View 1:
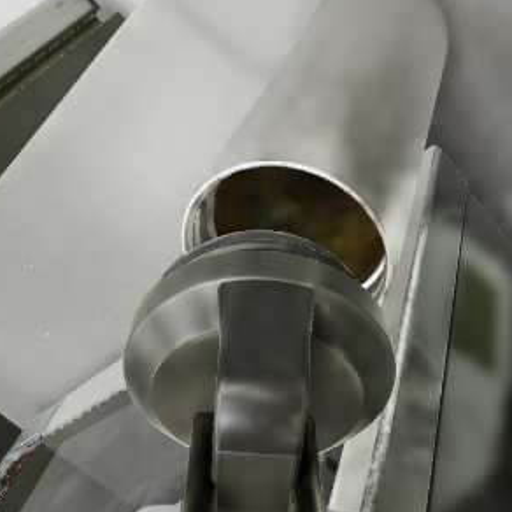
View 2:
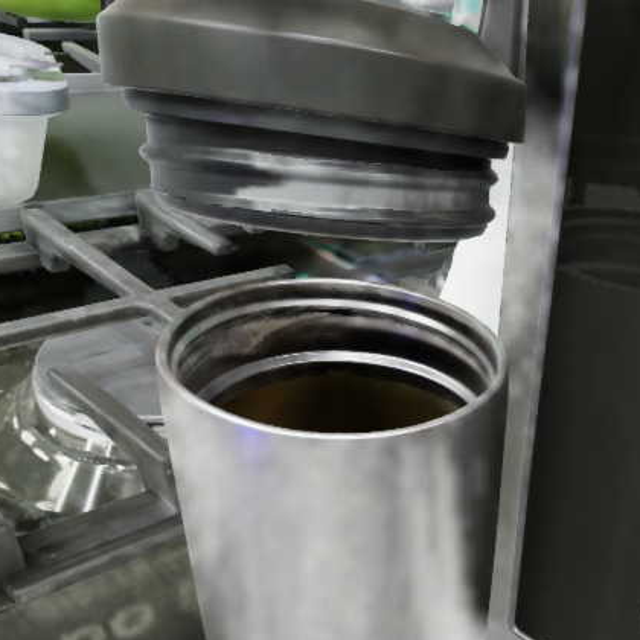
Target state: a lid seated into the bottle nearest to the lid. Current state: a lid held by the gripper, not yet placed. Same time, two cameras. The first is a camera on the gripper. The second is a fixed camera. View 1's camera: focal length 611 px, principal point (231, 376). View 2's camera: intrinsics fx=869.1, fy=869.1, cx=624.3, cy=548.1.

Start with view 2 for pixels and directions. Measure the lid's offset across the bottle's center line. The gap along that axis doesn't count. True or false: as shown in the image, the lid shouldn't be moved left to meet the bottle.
True
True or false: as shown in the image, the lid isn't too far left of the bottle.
False
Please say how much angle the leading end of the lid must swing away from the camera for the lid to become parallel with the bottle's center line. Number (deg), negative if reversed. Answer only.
14
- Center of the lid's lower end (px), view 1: (260, 313)
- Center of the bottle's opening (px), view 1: (281, 262)
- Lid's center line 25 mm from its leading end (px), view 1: (257, 372)
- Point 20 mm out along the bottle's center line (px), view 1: (265, 299)
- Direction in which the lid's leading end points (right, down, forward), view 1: [0.06, -0.74, 0.67]
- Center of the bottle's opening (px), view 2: (340, 347)
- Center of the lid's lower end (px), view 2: (329, 220)
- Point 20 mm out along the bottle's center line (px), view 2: (336, 259)
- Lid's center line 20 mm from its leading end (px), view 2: (328, 111)
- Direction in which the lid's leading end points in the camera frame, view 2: [-0.12, 0.91, 0.41]
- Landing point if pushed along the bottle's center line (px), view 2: (335, 345)
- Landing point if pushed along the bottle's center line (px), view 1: (283, 260)
